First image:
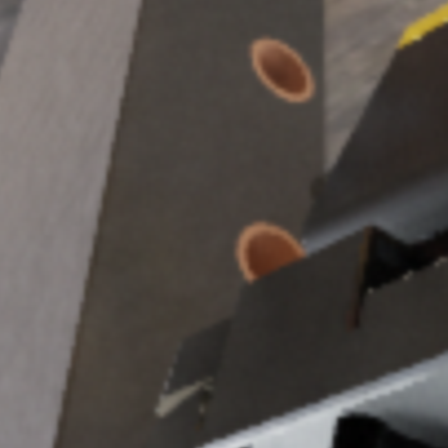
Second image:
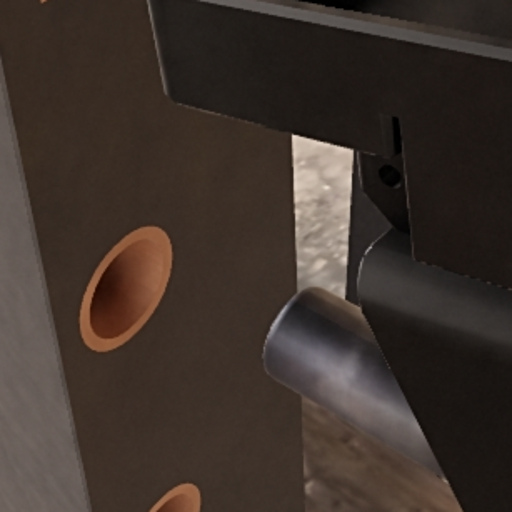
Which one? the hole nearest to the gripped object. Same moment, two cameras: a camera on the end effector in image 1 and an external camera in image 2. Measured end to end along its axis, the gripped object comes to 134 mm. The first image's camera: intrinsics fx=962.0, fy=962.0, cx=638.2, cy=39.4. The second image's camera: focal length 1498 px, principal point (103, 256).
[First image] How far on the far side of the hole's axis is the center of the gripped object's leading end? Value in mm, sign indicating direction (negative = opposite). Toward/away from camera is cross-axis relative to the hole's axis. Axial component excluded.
-5.4
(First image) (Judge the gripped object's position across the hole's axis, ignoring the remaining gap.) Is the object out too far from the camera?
No
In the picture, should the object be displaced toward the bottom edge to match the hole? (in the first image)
Yes
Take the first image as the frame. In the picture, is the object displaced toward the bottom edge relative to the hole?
No
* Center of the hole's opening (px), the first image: (275, 263)
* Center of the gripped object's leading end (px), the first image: (335, 203)
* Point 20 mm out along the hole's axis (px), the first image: (341, 217)
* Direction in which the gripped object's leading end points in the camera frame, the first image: [-0.78, 0.56, 0.26]
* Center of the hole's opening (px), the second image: (127, 289)
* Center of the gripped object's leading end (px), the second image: (291, 329)
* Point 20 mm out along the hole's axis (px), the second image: (238, 351)
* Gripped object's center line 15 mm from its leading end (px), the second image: (385, 380)
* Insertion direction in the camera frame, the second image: [-0.74, -0.40, 0.54]
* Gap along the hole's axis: 24.5 mm
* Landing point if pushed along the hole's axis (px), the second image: (153, 255)
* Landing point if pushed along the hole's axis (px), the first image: (252, 261)
